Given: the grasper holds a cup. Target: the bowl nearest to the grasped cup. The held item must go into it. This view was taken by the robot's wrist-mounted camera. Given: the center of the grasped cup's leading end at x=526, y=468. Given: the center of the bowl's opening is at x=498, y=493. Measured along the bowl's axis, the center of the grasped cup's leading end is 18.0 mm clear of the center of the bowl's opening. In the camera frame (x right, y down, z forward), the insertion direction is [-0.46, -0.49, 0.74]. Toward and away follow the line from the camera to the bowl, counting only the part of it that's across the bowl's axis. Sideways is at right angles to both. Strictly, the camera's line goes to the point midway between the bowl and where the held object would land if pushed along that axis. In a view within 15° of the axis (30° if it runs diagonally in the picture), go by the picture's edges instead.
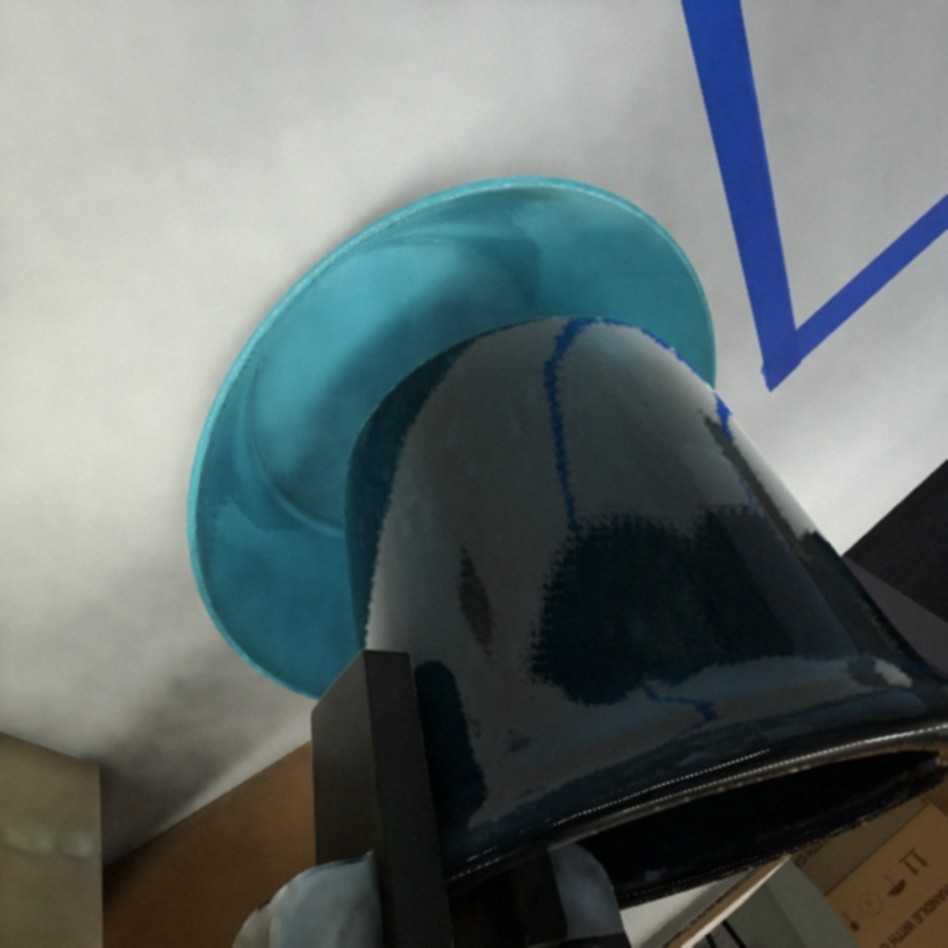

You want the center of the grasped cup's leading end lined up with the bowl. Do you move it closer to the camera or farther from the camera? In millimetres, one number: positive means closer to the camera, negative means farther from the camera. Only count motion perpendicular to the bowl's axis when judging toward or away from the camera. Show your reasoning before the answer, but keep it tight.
Leading end at x=526, y=468, bowl at x=498, y=493
Gap along the axis ≈ 18.0 mm
Pushed straight in, it lands at x=493, y=437
Its miss has a component of 43.3 px closer to the camera
Scale that way ≈ 2.45 px/mm
Offset = 43.3 / 2.45 = 17.7 mm
=> -17.7
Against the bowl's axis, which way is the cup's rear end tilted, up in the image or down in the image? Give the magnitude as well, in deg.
Down, 19°
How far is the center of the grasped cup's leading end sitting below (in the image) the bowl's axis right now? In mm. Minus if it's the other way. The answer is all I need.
-10.7
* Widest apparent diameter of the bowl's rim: 584 px
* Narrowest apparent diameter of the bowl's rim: 426 px
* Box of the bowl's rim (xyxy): [198, 190, 712, 701]
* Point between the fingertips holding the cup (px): x=406, y=684
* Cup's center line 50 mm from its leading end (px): x=591, y=636
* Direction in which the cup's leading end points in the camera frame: [-0.22, -0.72, 0.66]
